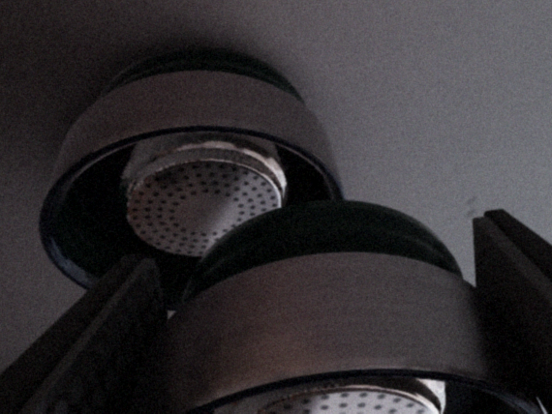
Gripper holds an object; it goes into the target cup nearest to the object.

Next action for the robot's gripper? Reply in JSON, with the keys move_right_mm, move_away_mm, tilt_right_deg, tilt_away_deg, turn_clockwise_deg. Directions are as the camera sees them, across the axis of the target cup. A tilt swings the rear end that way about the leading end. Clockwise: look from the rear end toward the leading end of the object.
{"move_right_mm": -25.2, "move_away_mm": -4.1, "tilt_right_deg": 7, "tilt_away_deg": 10, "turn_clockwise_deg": 0}

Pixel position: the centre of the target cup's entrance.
(207,236)

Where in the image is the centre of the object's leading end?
(325,301)

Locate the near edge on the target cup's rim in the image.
(183,133)

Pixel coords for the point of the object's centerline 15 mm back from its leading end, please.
(330,364)

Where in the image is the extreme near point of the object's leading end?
(329,198)

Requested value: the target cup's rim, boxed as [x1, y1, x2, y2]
[49, 132, 340, 308]

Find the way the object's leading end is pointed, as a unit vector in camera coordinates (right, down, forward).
[-0.11, -0.53, 0.84]

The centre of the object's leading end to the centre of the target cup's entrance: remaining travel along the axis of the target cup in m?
0.019 m

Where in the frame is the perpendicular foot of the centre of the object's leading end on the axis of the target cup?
(206,311)

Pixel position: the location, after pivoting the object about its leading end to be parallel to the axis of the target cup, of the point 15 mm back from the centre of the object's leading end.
(339,369)

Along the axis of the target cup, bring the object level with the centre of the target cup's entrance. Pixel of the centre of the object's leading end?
(312,232)

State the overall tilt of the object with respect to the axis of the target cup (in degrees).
12
